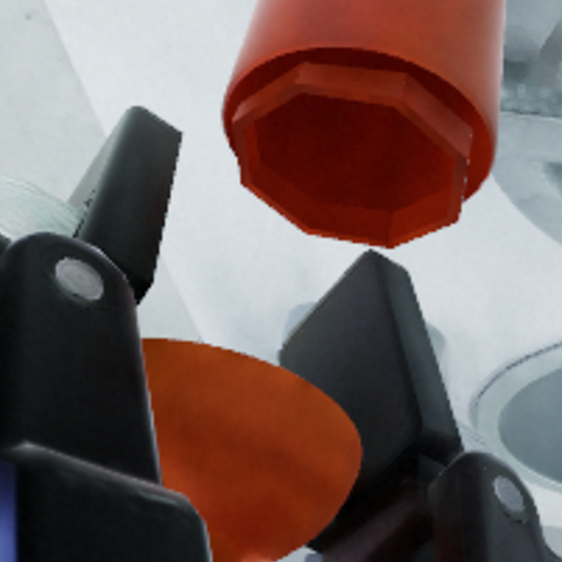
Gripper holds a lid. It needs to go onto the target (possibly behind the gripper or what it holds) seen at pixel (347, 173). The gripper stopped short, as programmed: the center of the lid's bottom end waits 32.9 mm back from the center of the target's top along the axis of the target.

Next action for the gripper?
Swing the lid's tail end 6° to the left and 12° further from the camera, pivoting on its leading end. Shift the lid 7 mm to the right and 10 mm nearer to the camera. Then guide it straight on.
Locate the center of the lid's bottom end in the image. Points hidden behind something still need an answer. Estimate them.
[196, 435]
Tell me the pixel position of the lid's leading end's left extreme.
[38, 390]
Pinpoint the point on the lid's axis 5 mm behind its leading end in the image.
[186, 474]
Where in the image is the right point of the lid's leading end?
[356, 472]
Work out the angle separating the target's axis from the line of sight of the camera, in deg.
51°
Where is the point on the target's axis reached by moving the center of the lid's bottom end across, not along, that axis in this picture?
[269, 425]
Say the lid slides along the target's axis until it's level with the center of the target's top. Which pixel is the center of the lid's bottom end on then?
[281, 203]
